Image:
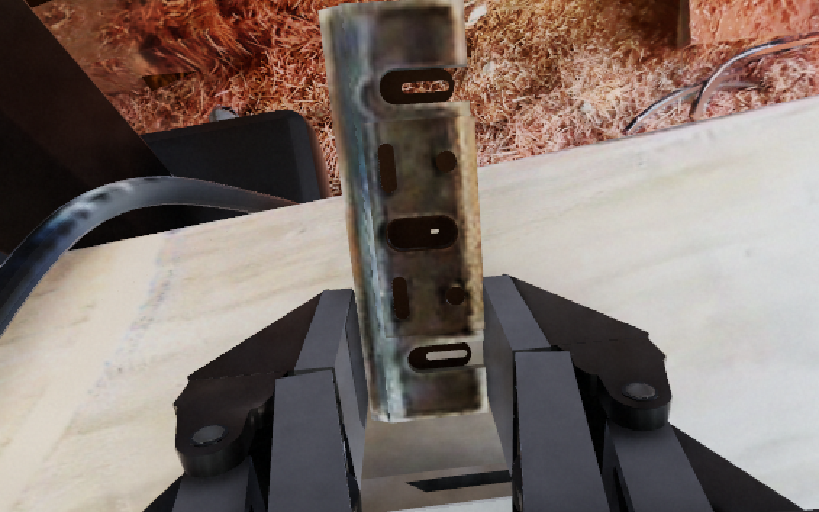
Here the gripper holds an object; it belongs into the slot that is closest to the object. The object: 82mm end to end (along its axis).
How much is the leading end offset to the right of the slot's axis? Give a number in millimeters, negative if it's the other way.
-7.2
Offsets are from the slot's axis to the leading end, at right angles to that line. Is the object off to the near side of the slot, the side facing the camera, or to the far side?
far
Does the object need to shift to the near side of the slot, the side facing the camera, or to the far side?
near
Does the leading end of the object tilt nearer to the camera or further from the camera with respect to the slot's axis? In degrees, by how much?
Nearer, 1 deg
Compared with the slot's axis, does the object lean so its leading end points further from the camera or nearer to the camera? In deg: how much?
Nearer, 1 deg
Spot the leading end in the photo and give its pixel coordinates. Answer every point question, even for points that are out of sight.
[429, 416]
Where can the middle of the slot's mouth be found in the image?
[466, 480]
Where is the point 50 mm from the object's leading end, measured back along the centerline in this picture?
[408, 185]
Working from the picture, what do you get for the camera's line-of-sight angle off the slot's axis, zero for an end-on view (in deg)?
57 deg
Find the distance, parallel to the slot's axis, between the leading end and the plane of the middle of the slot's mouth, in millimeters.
16.6 mm
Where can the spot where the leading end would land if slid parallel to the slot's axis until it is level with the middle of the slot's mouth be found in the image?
[436, 479]
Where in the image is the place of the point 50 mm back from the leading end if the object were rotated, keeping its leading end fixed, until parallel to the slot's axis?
[405, 186]
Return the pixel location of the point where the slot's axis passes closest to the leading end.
[461, 416]
